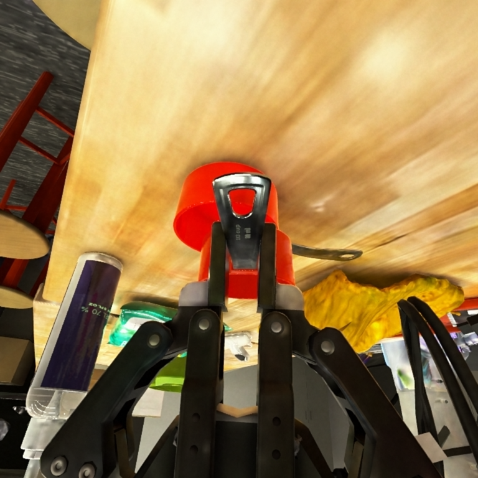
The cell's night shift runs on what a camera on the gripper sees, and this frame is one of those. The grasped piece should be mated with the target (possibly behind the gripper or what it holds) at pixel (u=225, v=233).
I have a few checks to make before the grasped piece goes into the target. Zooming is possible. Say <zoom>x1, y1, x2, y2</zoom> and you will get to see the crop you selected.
<zoom>150, 130, 370, 350</zoom>
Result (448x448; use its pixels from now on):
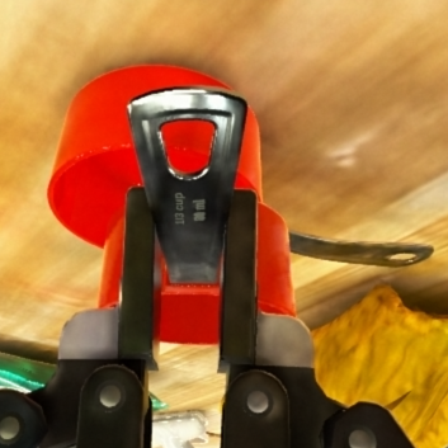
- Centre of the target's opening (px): [154, 211]
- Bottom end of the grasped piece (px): [197, 228]
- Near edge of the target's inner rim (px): [155, 148]
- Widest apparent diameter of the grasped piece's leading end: 178 px
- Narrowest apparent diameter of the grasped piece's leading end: 72 px
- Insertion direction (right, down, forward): [0.06, -0.86, 0.51]
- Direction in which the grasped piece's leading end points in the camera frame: [0.03, -0.91, 0.41]
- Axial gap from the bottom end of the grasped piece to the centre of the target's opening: 5.7 mm
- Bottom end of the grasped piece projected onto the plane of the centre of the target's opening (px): [197, 213]
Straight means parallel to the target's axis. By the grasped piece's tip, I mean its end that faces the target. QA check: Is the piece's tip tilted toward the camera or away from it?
The tip is tilted 7° toward the camera.
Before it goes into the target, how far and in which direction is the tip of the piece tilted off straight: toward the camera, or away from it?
7° toward the camera
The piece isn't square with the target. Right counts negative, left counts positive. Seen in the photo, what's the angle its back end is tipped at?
-2°
